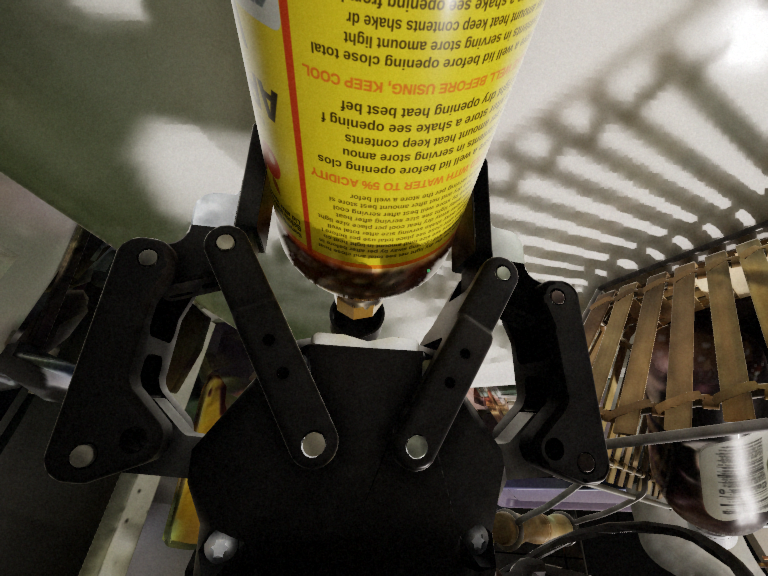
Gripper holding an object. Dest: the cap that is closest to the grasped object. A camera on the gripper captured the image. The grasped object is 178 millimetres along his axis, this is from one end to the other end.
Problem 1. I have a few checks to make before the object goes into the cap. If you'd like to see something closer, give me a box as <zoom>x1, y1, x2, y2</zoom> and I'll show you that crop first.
<zoom>260, 140, 450, 330</zoom>
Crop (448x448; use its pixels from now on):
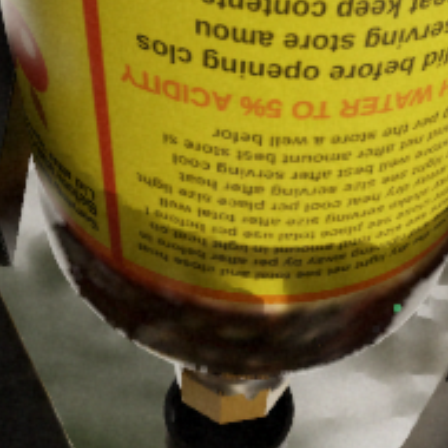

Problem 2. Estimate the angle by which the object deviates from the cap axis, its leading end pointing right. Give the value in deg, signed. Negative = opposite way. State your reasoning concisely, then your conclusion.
Leading end at (231, 374)
50 mm back along its center line: (242, 229)
If it were straight, that would be at (245, 228)
The difference has a component of 3.4 px left
At about 5.65 px/mm, that's 3.4 / 5.65 = 0.6 mm
Its back end leans asin(0.6 / 50) = 1° that way, so its leading end points right
Answer: 1

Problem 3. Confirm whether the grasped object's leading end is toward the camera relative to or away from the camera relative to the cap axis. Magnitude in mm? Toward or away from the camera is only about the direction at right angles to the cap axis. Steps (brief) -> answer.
Leading end at (231, 374), cap at (229, 406)
Gap along the axis ≈ 11.9 mm
Pushed straight in, it lands at (228, 400)
Its miss has a component of 5.9 px away from the camera
Scale that way ≈ 3.71 px/mm
Offset = 5.9 / 3.71 = 1.6 mm
Answer: Away, 1.6 mm

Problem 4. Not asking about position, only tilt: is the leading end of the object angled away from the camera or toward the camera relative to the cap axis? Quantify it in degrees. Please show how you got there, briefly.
If it were straight, the object would be seen about 31° from end-on
It's seen about 31° from end-on
Its back end leans 31 - 31 = 0°
Answer: 0°

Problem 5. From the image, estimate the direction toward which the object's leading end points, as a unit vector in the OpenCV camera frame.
[-0.10, 0.54, 0.84]
